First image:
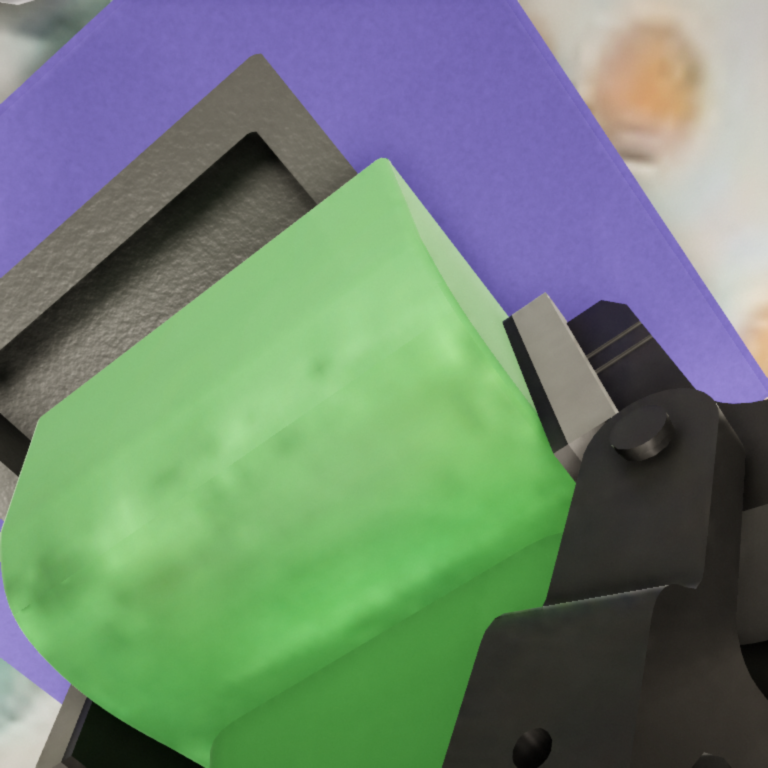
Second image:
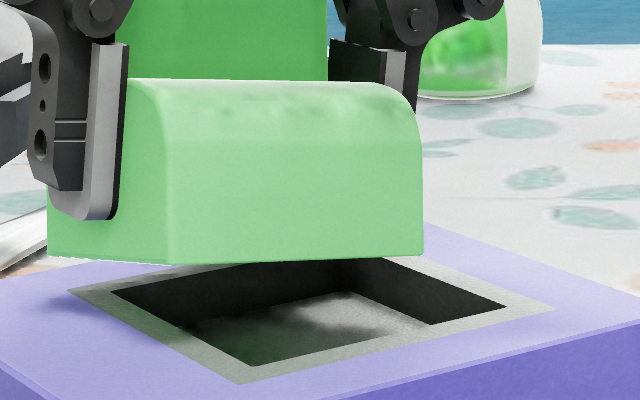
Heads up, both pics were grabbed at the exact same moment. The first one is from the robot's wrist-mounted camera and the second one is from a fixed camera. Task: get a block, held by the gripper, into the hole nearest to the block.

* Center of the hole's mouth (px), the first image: [237, 420]
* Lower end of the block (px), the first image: [339, 433]
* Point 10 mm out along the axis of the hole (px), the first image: [235, 446]
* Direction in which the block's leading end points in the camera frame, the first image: [-0.13, -0.56, 0.82]
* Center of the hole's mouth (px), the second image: [304, 299]
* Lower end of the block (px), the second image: [231, 255]
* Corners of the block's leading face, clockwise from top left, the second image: [45, 256], [281, 247], [425, 255], [168, 265]
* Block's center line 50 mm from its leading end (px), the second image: [228, 28]
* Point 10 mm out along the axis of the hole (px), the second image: [302, 255]
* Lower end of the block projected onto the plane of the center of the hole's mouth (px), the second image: [232, 300]
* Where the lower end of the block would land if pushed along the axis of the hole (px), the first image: [334, 407]
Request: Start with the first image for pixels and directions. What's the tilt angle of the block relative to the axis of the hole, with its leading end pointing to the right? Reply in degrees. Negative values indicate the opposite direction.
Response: -1
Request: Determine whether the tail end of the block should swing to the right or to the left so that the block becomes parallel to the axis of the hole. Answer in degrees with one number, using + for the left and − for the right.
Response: 1
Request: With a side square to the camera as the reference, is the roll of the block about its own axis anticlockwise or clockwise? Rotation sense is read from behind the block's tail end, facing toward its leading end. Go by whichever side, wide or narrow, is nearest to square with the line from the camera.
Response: Anticlockwise
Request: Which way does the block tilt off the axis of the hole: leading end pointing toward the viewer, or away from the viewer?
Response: Toward
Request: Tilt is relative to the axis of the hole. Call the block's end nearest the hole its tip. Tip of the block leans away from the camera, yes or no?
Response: No
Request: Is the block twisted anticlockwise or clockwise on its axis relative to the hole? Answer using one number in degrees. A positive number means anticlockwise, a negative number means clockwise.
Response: -1
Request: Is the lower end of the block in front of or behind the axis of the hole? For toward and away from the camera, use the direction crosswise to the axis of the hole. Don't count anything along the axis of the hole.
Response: In front
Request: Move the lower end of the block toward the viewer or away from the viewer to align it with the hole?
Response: Away
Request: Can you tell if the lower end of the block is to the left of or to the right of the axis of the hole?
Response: Right
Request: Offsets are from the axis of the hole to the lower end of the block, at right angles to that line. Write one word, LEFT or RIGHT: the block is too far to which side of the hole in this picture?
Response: RIGHT
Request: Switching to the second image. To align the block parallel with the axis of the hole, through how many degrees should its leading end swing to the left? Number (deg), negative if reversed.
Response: -1
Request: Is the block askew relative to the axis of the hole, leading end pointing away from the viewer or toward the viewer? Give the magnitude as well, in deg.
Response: Toward, 14°
